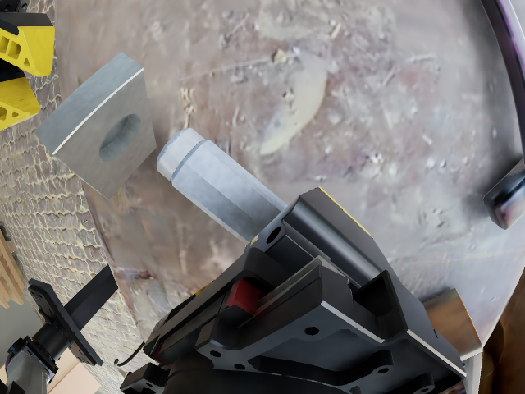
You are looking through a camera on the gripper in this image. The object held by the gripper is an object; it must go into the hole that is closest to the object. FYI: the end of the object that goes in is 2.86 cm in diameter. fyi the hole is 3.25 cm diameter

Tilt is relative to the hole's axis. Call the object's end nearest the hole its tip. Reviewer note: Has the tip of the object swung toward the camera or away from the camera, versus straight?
The tip has swung 4° toward the camera.
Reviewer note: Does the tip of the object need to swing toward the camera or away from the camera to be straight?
The tip needs to swing 4° away from the camera.
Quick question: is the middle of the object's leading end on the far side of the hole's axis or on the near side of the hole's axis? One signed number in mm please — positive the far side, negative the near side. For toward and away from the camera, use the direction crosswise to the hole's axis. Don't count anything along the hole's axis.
-1
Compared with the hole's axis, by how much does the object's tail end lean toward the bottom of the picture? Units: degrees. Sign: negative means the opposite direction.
0
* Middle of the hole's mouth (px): (120,138)
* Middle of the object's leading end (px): (170,146)
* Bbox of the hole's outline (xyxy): [98, 113, 141, 161]
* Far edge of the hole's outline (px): (129,144)
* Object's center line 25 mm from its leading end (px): (206,175)
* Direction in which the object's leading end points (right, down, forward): [-0.76, -0.63, -0.17]
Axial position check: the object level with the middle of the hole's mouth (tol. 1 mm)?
No
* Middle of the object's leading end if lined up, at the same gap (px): (153,167)
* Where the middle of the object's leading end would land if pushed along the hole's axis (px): (136,117)
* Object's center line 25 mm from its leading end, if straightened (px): (206,175)
